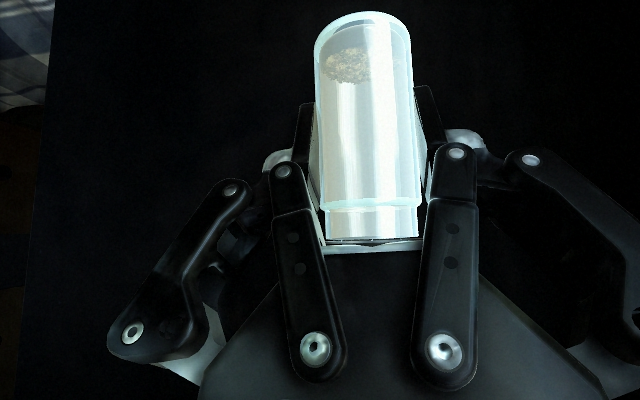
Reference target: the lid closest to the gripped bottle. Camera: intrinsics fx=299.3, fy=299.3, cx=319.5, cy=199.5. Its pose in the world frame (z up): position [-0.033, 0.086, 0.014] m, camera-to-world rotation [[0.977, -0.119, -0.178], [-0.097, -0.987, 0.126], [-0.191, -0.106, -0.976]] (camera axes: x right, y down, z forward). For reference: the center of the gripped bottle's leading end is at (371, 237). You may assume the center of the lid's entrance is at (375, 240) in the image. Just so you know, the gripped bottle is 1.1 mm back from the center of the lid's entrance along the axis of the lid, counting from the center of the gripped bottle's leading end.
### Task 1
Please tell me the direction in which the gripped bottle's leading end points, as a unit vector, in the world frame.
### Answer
[-0.06, -1.00, -0.02]

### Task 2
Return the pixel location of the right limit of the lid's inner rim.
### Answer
(426, 238)

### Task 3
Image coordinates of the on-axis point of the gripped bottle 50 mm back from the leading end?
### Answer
(364, 123)

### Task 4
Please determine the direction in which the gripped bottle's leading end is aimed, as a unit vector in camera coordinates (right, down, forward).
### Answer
[0.04, 0.99, -0.09]

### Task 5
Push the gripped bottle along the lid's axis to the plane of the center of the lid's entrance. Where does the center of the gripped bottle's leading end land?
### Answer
(371, 240)

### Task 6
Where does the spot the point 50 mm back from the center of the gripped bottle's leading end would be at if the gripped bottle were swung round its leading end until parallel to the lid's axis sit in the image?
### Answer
(364, 124)

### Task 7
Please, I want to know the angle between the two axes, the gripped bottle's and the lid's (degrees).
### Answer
2 deg
